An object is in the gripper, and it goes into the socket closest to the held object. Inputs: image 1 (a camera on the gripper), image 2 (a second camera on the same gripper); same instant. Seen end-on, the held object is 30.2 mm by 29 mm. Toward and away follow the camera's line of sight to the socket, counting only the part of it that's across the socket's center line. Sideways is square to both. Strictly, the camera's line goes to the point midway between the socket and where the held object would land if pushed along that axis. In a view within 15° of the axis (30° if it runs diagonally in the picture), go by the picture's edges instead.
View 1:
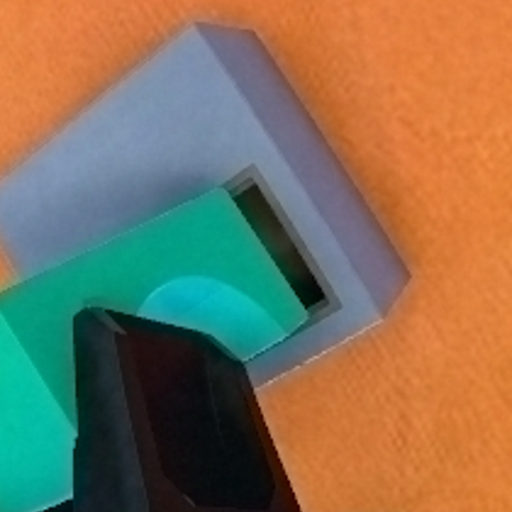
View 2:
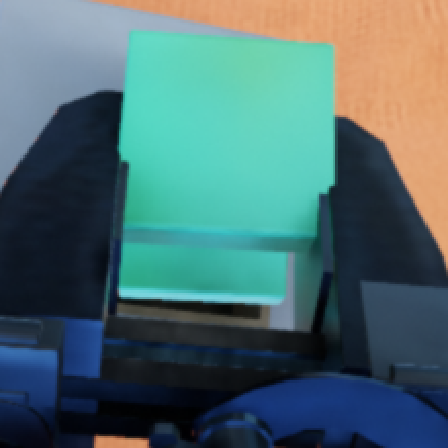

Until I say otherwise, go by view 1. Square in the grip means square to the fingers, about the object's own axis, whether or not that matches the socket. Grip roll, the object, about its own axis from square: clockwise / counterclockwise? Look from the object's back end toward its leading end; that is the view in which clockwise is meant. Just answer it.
Counterclockwise
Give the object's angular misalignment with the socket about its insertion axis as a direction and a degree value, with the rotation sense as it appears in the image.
anticlockwise 2 deg
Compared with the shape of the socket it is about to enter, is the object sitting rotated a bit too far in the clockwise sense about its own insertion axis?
No
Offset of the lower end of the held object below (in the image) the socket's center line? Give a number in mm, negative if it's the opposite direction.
0
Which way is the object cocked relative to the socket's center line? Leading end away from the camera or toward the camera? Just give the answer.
Toward
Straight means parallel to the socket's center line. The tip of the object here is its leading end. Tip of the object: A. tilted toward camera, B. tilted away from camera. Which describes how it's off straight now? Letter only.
A
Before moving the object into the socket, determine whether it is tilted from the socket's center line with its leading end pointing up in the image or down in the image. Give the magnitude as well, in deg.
1° up
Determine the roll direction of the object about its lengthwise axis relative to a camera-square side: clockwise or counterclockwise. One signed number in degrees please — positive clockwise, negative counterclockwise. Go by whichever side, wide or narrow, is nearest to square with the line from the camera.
-1
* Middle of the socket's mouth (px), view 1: (230, 278)
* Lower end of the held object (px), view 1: (213, 287)
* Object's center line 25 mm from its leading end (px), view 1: (137, 336)
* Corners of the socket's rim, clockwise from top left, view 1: (136, 253), (251, 175), (330, 303), (208, 373)
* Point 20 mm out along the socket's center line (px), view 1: (191, 301)
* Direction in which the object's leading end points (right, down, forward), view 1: [0.65, -0.23, 0.72]
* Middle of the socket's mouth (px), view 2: (192, 234)
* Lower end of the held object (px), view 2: (204, 224)
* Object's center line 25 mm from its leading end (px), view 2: (212, 191)
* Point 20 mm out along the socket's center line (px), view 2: (221, 212)
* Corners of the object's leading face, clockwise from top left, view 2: (132, 147), (283, 156), (279, 305), (118, 297)
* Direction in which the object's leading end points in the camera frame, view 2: [-0.11, 0.43, 0.89]
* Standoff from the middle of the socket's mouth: 9 mm
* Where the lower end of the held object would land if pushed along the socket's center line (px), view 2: (192, 233)
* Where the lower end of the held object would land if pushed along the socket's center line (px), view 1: (229, 277)
